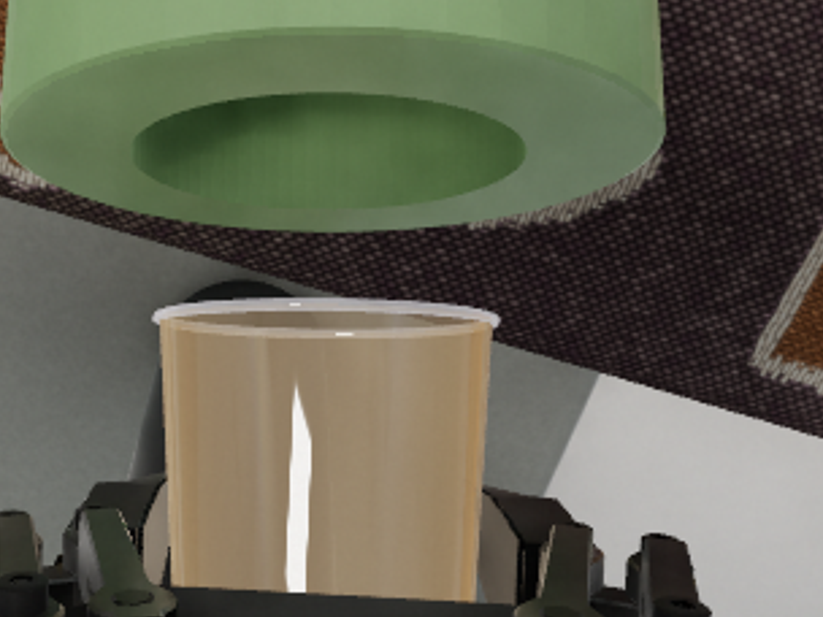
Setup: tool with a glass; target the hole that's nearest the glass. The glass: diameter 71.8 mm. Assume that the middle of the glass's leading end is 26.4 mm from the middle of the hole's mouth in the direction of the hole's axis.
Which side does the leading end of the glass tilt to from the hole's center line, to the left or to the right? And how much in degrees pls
Right, 0.2°
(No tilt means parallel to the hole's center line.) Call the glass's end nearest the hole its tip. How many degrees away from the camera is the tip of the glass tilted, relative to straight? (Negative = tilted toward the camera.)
-3.1°
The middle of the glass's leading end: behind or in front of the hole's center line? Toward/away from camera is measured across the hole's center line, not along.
Behind
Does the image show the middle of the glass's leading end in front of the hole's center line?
No
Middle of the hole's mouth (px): [325, 161]
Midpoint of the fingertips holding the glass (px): [319, 487]
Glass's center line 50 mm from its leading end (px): [321, 560]
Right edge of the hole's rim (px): [523, 162]
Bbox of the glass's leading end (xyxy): [154, 296, 499, 329]
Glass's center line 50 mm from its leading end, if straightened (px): [322, 561]
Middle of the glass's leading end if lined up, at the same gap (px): [324, 297]
